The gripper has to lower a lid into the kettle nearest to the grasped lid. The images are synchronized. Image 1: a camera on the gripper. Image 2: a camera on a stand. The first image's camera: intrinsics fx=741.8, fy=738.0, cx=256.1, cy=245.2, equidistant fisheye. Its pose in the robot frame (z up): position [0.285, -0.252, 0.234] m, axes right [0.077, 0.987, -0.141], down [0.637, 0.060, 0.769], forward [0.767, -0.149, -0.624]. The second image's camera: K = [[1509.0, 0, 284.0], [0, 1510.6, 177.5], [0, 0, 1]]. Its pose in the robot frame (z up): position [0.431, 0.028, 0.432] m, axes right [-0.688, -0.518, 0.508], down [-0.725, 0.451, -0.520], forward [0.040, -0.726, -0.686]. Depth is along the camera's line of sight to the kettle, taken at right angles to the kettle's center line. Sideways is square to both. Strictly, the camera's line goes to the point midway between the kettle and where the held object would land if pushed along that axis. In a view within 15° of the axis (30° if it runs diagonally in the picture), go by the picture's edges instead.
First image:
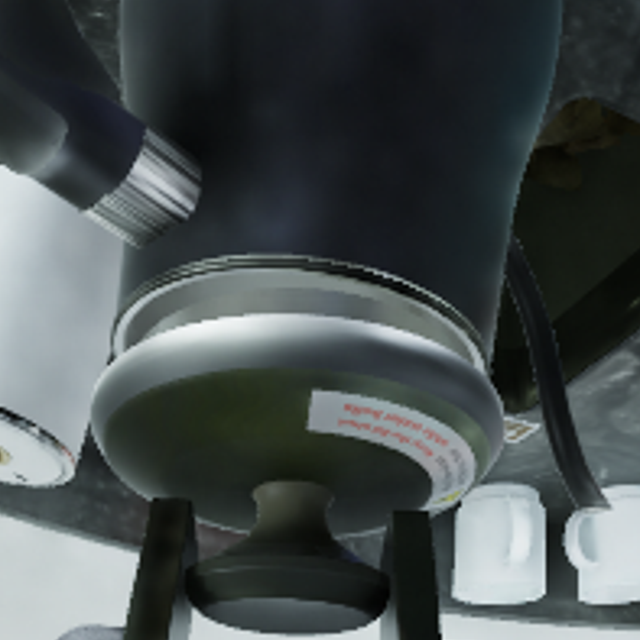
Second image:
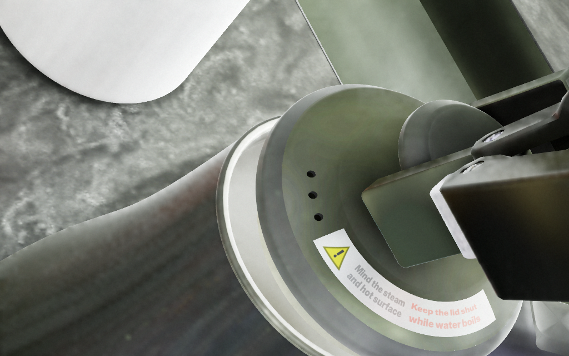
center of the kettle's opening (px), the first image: (297, 382)
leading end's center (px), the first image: (298, 391)
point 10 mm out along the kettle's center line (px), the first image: (292, 424)
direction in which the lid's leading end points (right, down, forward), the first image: [0.07, -0.74, 0.67]
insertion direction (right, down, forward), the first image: [0.14, -0.77, 0.62]
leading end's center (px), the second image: (370, 243)
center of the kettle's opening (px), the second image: (353, 240)
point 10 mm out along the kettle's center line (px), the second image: (374, 221)
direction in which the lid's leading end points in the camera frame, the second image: [-0.50, 0.45, 0.74]
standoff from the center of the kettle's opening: 4.1 mm
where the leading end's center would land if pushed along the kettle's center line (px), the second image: (361, 251)
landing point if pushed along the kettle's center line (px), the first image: (301, 374)

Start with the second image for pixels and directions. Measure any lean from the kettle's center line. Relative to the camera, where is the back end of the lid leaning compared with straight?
Toward the camera

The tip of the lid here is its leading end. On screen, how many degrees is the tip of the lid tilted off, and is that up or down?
3°, up

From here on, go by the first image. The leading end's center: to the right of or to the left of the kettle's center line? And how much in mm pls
right, 0.5 mm
